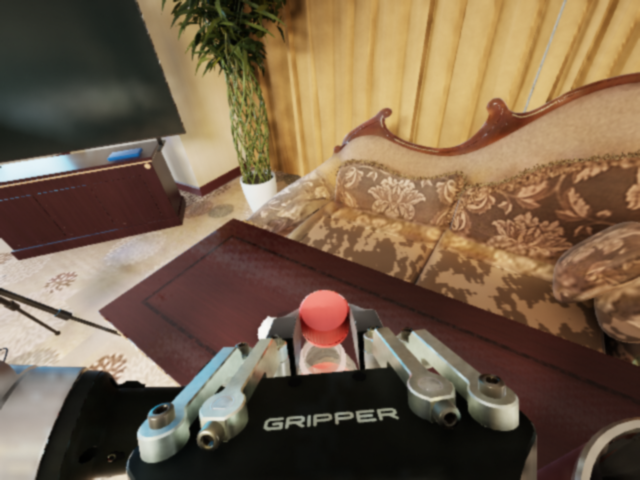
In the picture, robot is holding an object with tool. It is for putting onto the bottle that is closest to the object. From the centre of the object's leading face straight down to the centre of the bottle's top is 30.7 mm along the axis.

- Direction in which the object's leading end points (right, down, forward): [0.05, 0.72, 0.69]

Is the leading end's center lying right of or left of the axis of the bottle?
Right

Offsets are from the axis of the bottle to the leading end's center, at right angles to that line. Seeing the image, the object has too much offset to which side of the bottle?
The right
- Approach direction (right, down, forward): [0.07, 0.78, 0.63]
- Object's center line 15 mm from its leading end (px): [324, 311]

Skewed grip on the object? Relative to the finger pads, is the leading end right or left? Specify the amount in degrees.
Left, 1°
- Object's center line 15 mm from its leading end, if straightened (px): [323, 309]
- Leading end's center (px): [325, 324]

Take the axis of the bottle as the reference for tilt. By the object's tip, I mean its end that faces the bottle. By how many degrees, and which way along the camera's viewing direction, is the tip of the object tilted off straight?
5° away from the camera
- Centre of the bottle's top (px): [322, 358]
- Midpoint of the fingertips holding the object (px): [324, 310]
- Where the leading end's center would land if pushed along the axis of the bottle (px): [327, 349]

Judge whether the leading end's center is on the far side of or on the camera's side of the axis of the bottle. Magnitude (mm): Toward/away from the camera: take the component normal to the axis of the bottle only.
Far side, 5.4 mm
